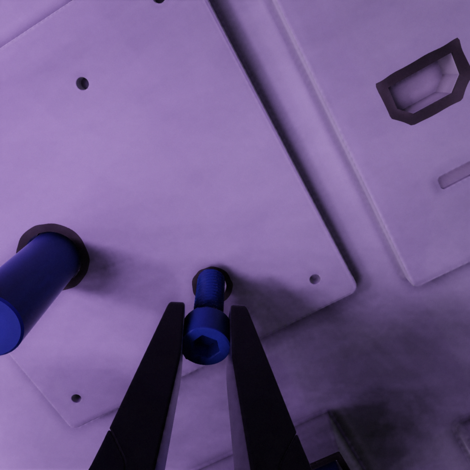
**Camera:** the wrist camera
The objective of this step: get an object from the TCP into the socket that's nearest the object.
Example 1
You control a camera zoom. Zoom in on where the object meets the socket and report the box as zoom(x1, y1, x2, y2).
zoom(120, 210, 270, 360)
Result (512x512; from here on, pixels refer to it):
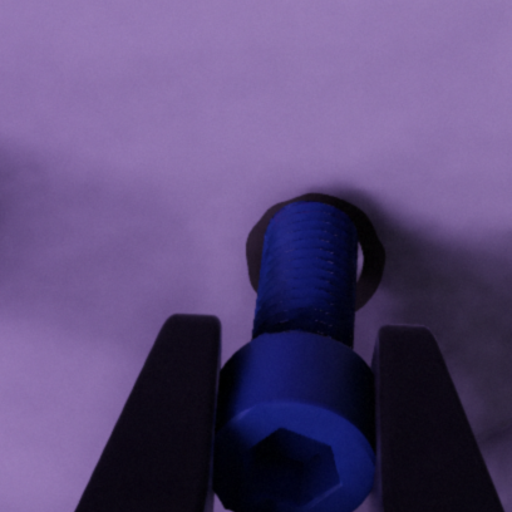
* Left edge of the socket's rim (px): (266, 255)
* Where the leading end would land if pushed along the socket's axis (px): (313, 214)
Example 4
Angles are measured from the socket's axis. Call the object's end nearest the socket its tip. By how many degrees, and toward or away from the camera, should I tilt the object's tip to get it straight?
11 degrees, away from the camera.
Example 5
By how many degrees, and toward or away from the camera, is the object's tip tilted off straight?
11 degrees, toward the camera.
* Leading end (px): (311, 234)
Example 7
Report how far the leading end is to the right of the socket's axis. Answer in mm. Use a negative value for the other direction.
0
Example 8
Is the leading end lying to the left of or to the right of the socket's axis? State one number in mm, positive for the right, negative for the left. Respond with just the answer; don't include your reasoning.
0
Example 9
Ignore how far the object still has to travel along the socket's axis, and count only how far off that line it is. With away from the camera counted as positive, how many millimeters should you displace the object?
5 mm
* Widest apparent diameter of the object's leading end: 93 px
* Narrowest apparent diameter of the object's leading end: 76 px
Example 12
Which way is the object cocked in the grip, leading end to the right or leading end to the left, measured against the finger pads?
Right
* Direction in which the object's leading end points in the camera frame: [0.01, -0.50, 0.87]
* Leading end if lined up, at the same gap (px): (312, 281)
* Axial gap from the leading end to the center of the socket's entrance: 4 mm
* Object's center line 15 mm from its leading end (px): (301, 344)
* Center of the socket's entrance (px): (314, 259)
